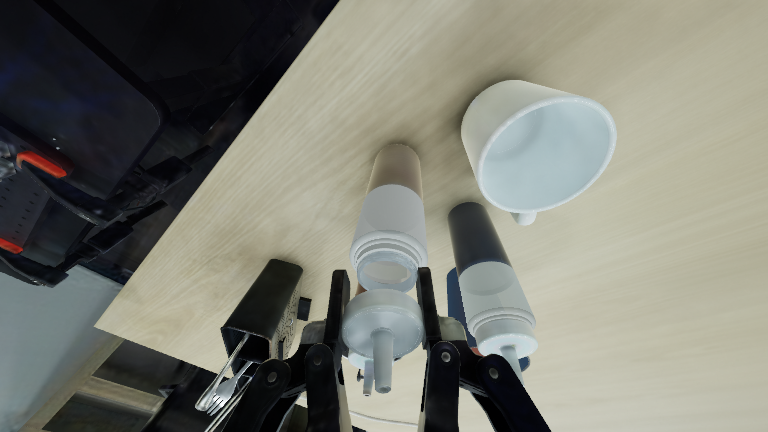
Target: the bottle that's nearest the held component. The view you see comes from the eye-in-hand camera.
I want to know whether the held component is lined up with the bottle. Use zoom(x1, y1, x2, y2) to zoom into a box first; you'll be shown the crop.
zoom(300, 230, 500, 430)
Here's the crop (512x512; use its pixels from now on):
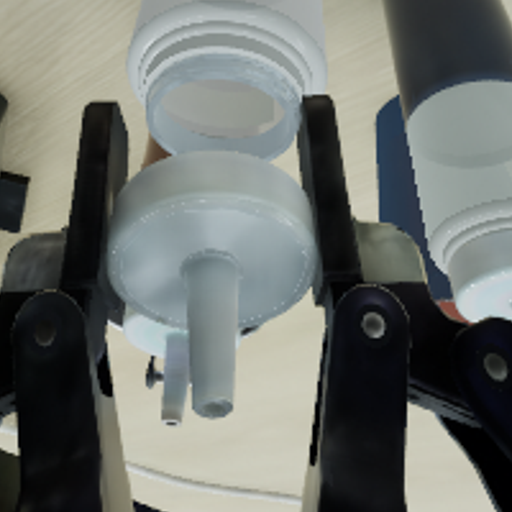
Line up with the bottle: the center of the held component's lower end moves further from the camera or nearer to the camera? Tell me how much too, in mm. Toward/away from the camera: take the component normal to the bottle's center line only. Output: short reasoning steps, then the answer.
Leading end at [211, 222], bottle at [221, 125]
Gap along the axis ≈ 20.6 mm
Pushed straight on, it lands at [219, 137]
Its miss has a component of 11.3 px further from the camera
Scale that way ≈ 2.78 px/mm
Offset = 11.3 / 2.78 = 4.1 mm
Answer: nearer, 4.1 mm
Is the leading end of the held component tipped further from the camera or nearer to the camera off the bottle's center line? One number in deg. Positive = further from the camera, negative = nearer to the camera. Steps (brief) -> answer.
If it were straight, the held component would be seen about 61° from end-on
It's seen about 51° from end-on
Its rear end leans 61 - 51 = 10° nearer to the camera, so its leading end points further from the camera
Answer: 10
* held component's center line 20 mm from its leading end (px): [212, 321]
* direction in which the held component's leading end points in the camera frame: [-0.01, -0.47, 0.88]
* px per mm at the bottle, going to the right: 4.5
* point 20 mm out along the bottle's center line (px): [213, 208]
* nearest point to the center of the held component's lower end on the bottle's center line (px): [213, 211]
